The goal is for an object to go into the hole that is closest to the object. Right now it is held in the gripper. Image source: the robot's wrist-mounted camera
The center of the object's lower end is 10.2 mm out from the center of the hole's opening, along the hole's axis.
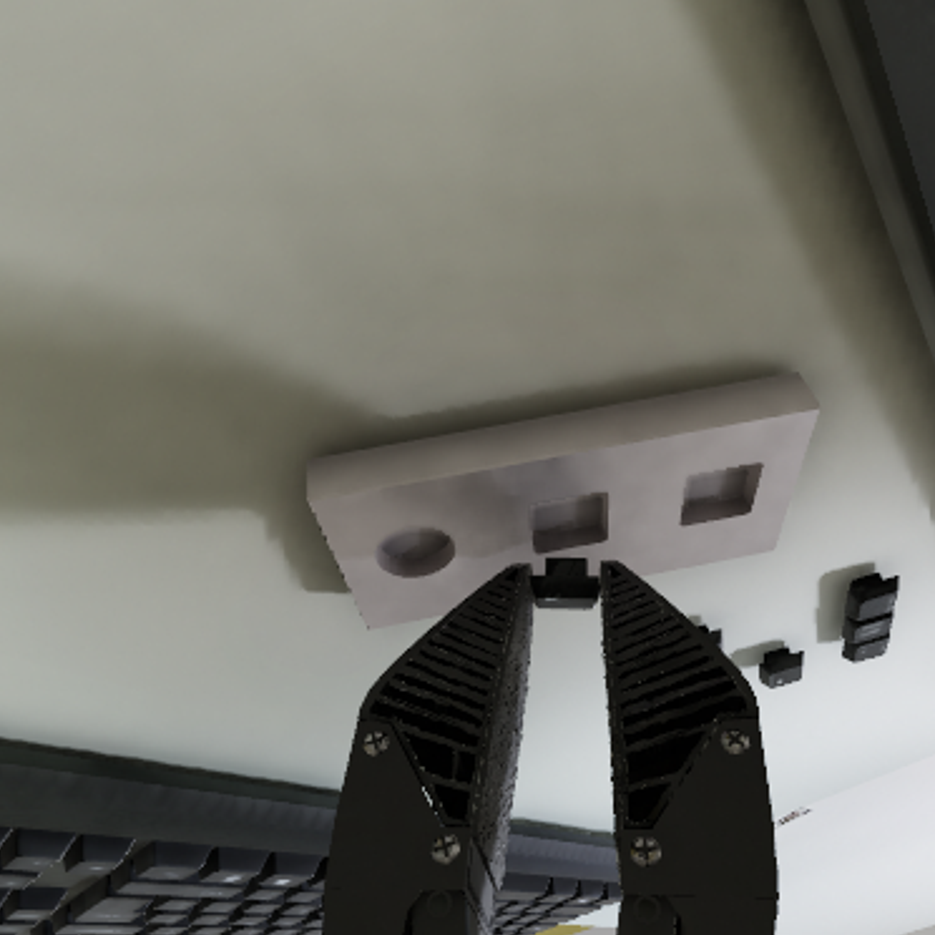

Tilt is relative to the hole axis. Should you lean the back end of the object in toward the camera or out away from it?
toward

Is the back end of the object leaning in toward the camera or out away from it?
away

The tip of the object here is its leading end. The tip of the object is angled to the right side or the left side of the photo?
It is angled to the right side.
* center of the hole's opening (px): (570, 524)
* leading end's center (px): (566, 563)
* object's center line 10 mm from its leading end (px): (565, 603)
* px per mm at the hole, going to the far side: 2.5
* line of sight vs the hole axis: 51.3°
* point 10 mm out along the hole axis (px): (579, 555)
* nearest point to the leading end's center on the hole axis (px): (579, 555)
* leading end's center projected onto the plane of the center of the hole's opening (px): (557, 531)
